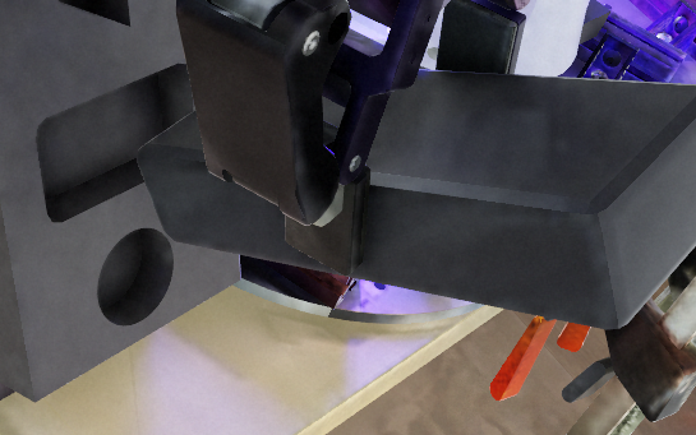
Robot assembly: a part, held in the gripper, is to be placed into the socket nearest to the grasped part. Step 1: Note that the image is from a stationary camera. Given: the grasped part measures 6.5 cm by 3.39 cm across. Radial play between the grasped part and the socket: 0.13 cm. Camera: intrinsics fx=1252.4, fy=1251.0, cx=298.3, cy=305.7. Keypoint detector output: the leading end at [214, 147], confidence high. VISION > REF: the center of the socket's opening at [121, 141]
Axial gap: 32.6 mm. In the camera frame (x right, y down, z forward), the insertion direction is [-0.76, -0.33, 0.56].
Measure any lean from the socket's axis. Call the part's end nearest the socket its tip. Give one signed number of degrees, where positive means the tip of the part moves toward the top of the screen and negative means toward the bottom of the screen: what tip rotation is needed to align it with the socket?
8
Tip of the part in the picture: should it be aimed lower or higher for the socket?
higher
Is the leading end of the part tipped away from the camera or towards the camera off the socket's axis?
away
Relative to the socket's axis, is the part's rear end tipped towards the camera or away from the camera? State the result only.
towards
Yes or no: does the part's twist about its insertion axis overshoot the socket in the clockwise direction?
No
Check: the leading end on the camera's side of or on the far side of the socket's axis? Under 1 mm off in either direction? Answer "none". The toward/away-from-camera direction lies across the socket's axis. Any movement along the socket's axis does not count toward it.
far side
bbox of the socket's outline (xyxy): [33, 58, 196, 228]
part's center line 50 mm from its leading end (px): [331, 162]
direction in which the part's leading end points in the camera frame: [-0.73, -0.17, 0.67]
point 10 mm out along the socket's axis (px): [142, 148]
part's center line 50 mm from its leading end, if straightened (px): [336, 190]
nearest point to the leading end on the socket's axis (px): [191, 167]
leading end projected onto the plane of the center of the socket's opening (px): [144, 122]
